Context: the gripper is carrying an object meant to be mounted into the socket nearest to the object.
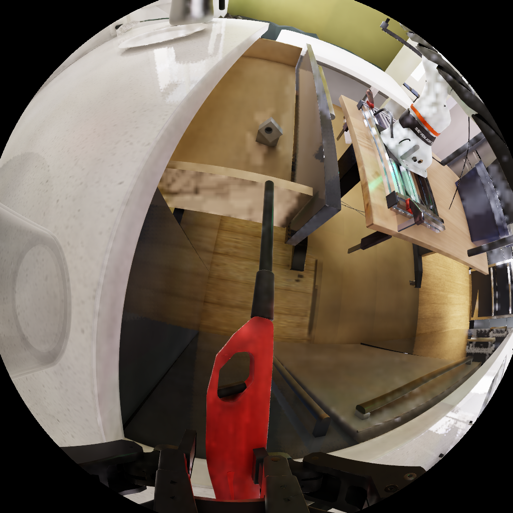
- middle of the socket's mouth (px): (268,130)
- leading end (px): (269,183)
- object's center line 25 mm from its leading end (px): (268,199)
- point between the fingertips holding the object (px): (221,444)
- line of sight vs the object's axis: 37 degrees
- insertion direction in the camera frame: [0.08, -0.85, 0.52]

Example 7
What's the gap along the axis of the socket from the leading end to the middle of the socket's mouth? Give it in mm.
Hard to tell from this far: roughly 146 to 183 mm. A closer look would settle it.
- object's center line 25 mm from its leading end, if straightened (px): (268,199)
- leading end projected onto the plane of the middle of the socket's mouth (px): (272,129)
